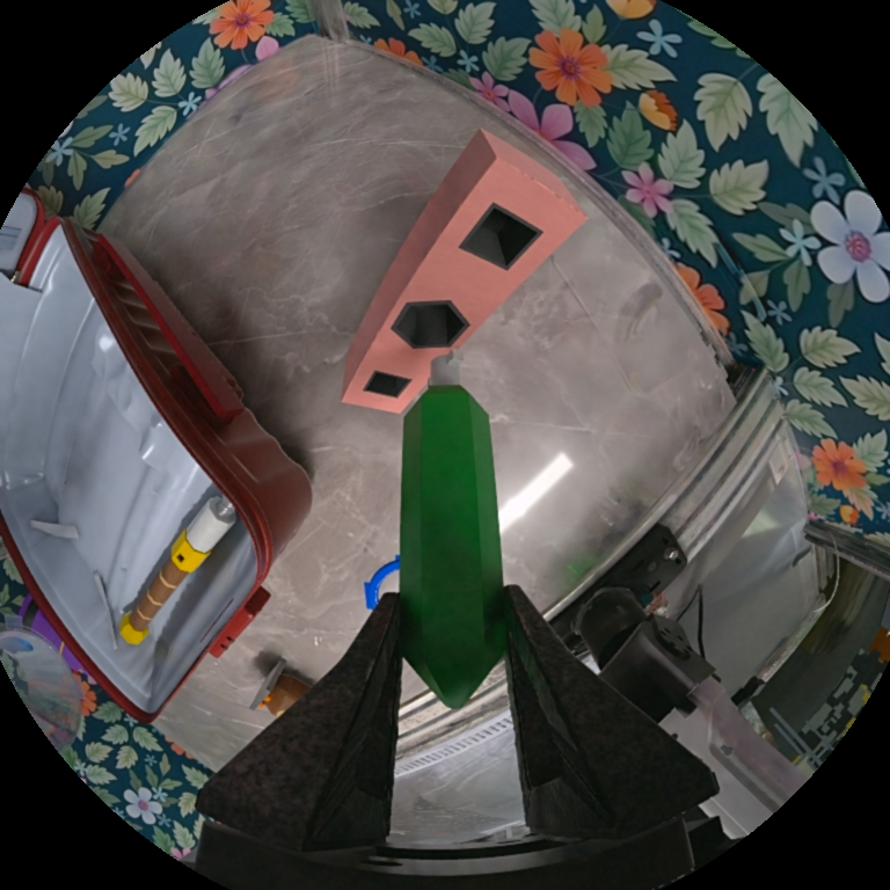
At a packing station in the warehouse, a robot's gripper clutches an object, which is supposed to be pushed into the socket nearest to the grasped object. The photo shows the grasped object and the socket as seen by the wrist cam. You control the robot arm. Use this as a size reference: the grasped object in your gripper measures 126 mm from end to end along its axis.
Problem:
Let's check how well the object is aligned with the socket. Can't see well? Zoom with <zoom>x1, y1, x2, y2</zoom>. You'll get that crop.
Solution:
<zoom>260, 250, 660, 650</zoom>
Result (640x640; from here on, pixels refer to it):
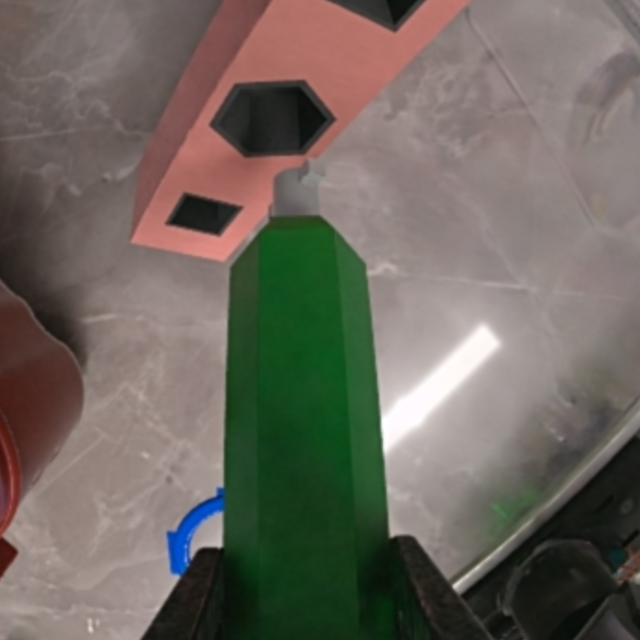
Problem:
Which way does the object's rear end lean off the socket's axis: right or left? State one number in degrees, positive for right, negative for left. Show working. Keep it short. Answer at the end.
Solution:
Leading end at [295, 182]
50 mm back along its center line: [300, 358]
If it were straight, that would be at [305, 366]
The difference has a component of 4.7 px left
At about 4.58 px/mm, that's 4.7 / 4.58 = 1.0 mm
Its rear end leans asin(1.0 / 50) = 1° that way, so its leading end points right
Answer: -1
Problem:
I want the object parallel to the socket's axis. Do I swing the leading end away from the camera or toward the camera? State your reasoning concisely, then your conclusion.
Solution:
Leading end at [295, 182]
50 mm back along its center line: [300, 358]
If it were straight, that would be at [305, 366]
The difference has a component of 7.1 px toward the camera
At about 1.4 px/mm, that's 7.1 / 1.4 = 5.1 mm
Its rear end leans asin(5.1 / 50) = 6° that way, so its leading end points away from the camera
Answer: toward
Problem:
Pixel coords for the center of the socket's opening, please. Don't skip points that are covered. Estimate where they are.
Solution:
[272, 121]
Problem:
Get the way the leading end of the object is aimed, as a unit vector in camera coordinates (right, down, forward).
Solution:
[-0.02, -0.88, 0.48]
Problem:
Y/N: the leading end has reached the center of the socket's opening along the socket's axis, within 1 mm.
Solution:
no
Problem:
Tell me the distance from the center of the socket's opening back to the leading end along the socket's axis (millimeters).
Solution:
24.3 mm
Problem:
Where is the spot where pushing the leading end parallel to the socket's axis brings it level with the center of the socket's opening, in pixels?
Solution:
[291, 115]
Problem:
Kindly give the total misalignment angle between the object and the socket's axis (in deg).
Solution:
6 degrees
